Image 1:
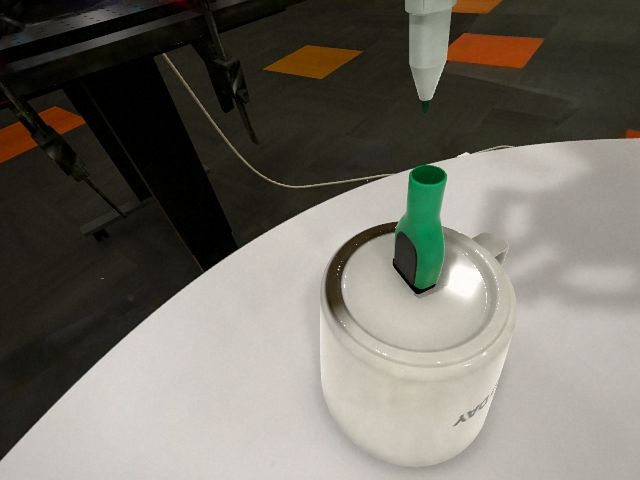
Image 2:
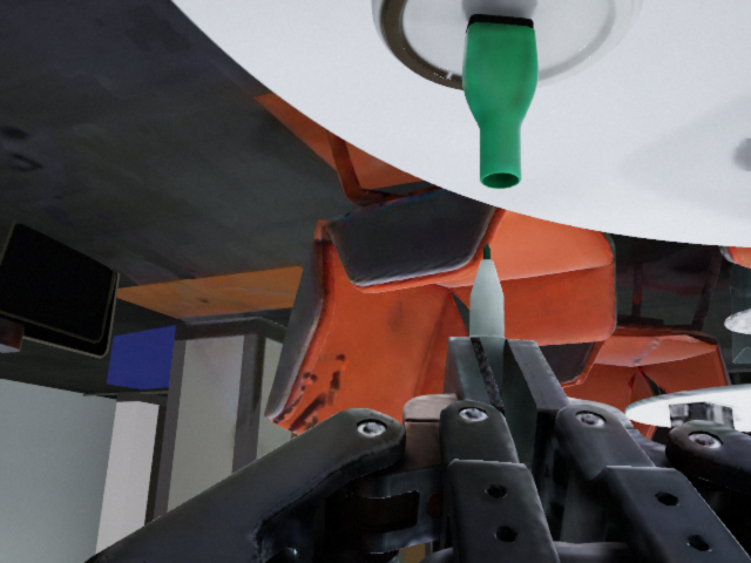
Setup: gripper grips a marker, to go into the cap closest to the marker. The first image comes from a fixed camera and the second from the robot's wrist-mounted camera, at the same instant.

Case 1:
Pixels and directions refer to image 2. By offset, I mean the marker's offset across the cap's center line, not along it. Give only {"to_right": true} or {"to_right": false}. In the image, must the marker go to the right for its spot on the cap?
{"to_right": true}

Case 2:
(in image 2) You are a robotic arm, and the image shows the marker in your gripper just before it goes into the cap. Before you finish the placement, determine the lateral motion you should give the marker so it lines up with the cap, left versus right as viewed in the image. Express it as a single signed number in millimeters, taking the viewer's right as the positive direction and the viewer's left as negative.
+4 mm

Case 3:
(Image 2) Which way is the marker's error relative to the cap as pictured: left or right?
Left

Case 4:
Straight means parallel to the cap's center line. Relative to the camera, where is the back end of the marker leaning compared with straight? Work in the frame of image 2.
Away from the camera

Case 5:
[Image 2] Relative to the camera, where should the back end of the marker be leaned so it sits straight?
Toward the camera

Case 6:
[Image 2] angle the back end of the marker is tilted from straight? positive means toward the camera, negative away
-5°
